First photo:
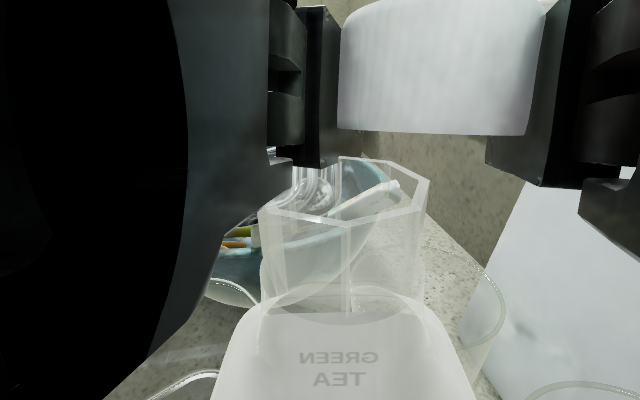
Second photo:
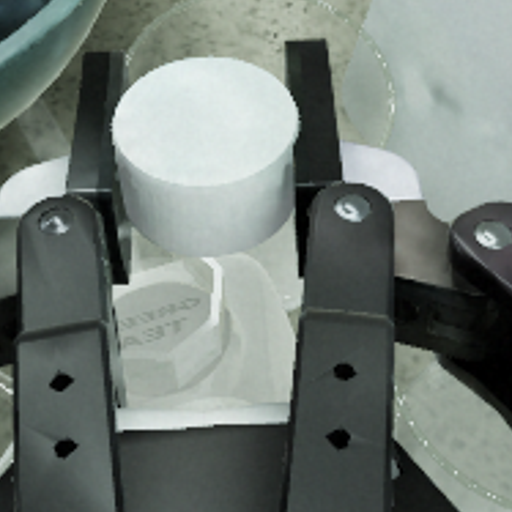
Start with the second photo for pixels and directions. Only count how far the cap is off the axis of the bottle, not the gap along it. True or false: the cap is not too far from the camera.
False

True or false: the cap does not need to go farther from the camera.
True

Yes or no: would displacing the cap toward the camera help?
Yes

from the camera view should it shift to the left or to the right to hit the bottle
to the left

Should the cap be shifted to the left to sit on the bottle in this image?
Yes

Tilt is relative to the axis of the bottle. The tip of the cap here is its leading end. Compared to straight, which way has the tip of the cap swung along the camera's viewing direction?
Toward the camera

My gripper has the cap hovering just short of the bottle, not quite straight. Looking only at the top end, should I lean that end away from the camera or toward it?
Toward the camera.
